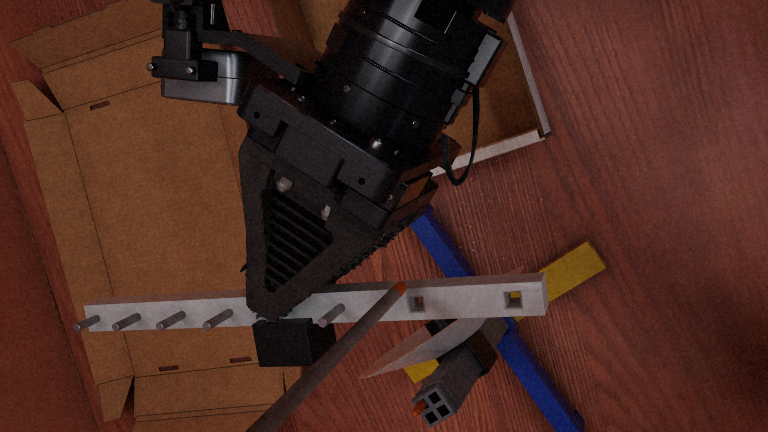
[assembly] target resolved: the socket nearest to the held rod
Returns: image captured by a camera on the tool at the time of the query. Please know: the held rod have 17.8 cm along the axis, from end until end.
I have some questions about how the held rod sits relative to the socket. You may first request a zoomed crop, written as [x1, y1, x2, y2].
[350, 230, 450, 330]
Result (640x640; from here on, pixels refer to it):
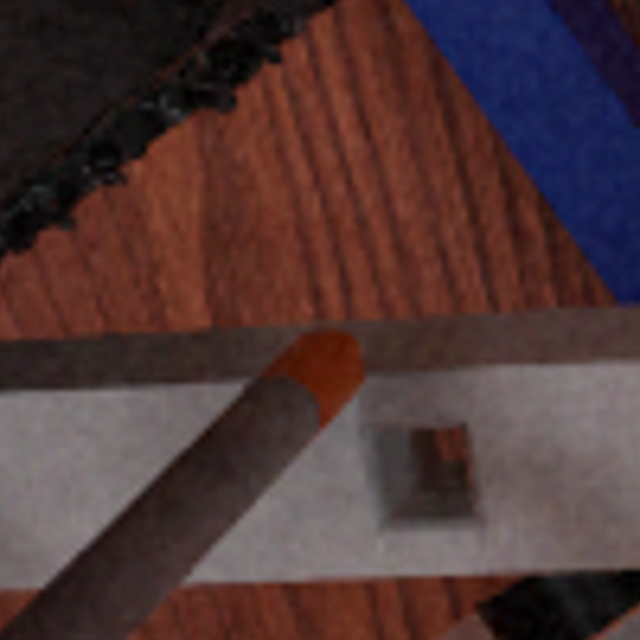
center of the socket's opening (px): (421, 476)
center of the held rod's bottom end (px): (342, 350)
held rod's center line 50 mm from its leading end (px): (87, 613)
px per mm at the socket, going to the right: 14.9
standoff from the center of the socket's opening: 0.8 mm
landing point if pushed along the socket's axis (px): (346, 347)
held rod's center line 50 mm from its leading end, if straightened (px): (71, 589)

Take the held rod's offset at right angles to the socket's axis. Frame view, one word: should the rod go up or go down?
down

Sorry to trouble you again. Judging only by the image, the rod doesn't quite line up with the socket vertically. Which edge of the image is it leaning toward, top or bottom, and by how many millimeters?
Top, 8.2 mm

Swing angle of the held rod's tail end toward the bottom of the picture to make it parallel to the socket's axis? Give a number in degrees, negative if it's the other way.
-1

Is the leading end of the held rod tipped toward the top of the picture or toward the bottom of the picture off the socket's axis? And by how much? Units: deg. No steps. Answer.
up, 1°
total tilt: 2°
